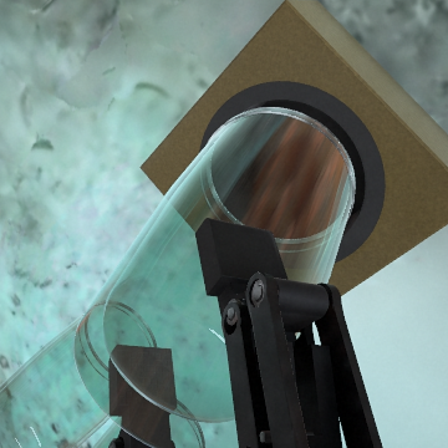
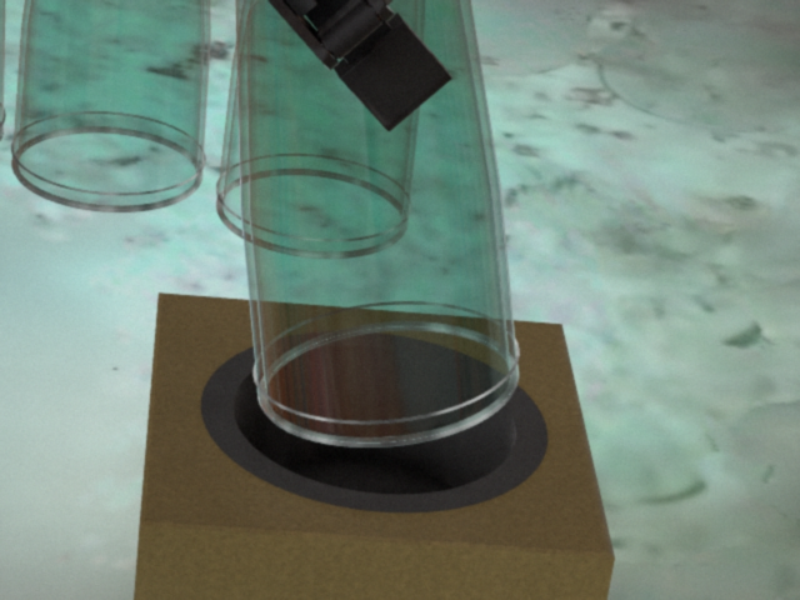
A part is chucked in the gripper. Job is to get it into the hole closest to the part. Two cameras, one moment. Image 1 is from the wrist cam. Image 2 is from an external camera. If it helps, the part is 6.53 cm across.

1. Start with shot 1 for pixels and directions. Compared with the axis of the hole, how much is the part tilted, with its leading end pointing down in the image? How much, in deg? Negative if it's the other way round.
-10
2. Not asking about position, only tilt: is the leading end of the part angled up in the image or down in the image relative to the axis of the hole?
up
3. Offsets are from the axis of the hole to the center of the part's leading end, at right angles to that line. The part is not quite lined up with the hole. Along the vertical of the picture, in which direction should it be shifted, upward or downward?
Downward
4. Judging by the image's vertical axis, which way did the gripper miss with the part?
Up
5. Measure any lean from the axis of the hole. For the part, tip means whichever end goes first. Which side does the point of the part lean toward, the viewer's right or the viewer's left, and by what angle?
The viewer's left, 6°
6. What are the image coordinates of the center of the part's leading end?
(277, 178)
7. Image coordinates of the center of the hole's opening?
(284, 178)
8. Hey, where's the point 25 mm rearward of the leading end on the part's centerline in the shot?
(261, 208)
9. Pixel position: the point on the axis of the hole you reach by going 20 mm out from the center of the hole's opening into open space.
(267, 192)
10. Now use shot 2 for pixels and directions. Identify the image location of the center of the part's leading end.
(388, 385)
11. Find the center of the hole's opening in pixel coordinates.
(375, 416)
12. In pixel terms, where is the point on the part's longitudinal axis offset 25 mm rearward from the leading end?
(379, 293)
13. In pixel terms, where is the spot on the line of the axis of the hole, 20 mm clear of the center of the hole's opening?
(384, 346)
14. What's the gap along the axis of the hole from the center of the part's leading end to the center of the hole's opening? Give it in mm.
11 mm
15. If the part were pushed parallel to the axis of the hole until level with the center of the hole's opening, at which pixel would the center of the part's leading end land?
(383, 424)
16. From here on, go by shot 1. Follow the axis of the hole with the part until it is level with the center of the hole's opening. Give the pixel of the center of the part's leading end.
(286, 170)
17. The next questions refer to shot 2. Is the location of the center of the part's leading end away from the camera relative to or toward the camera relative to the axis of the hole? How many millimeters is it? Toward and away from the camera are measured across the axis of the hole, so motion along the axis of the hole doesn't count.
toward, 3 mm
